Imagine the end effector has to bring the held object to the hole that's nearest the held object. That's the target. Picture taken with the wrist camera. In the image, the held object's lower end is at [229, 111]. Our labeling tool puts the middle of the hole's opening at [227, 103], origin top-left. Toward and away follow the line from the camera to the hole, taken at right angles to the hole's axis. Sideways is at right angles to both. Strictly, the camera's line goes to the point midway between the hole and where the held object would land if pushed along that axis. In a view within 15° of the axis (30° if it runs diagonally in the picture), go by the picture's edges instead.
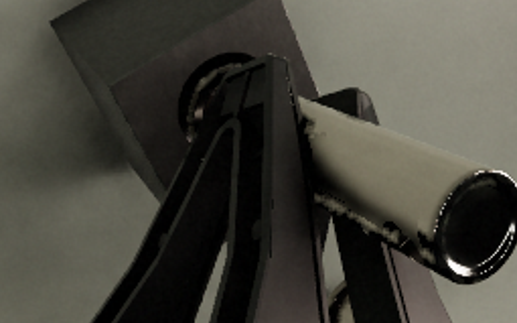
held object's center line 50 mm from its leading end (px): [405, 193]
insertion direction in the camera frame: [-0.42, -0.33, 0.85]
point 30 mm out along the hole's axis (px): [303, 164]
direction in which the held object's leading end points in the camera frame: [-0.46, -0.20, 0.86]
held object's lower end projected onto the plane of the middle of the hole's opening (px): [212, 97]

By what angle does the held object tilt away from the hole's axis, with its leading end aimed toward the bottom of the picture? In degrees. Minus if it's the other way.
+7

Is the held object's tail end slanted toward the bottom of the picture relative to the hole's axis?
no

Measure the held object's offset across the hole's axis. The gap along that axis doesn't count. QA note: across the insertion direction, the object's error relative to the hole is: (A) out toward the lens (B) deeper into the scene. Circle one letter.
A

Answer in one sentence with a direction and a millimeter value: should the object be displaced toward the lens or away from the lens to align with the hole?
It should be displaced 3.7 mm away from the lens.
